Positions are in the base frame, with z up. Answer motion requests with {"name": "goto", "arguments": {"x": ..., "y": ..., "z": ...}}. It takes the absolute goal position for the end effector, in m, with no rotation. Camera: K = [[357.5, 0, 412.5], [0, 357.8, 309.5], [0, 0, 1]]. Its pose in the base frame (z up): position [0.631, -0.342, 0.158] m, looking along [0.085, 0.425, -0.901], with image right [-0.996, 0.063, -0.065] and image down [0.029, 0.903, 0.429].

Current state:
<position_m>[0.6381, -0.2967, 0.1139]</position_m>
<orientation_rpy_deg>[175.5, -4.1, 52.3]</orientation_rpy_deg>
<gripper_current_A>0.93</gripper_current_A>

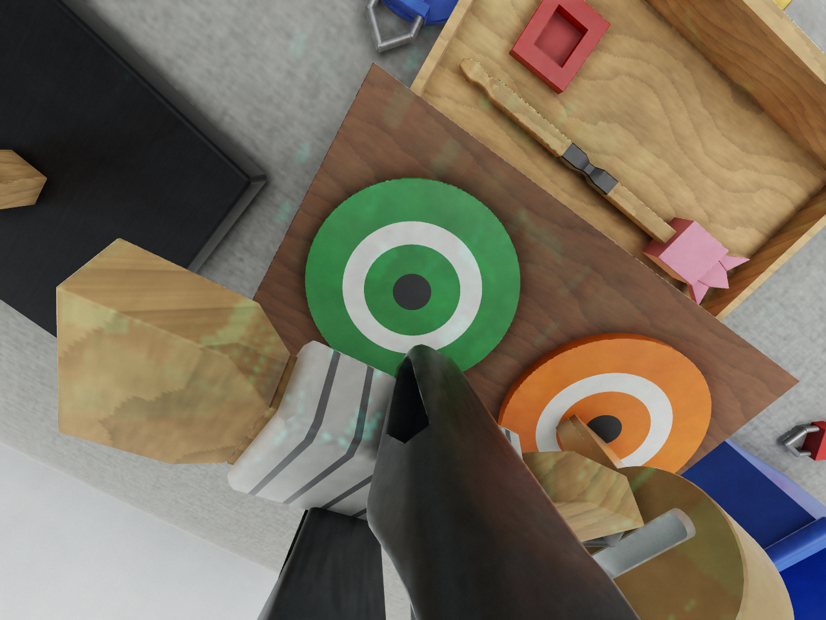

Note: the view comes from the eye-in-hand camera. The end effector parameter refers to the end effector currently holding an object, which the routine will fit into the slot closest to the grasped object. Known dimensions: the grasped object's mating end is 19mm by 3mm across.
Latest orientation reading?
[175.5, -4.1, 52.3]
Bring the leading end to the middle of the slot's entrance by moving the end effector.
{"name": "goto", "arguments": {"x": 0.6347, "y": -0.2968, "z": 0.1155}}
